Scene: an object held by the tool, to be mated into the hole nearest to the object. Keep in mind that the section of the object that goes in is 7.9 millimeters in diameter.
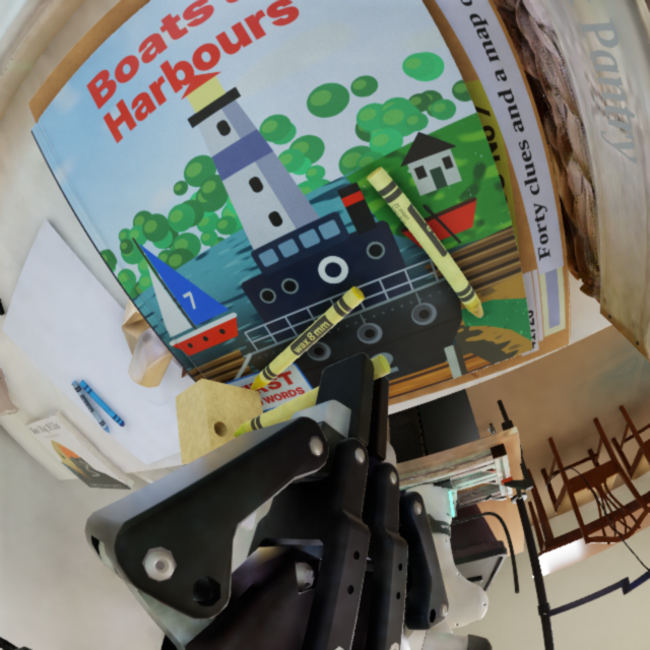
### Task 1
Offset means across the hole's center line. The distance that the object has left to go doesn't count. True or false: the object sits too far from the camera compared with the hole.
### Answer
True
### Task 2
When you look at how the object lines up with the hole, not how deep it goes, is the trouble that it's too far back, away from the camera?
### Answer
Yes
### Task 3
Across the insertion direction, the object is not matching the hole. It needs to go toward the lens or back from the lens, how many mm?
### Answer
Toward the lens, 5.0 mm.
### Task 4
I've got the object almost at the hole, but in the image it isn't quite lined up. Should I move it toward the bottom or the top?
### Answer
top
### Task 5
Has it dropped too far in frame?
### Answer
Yes
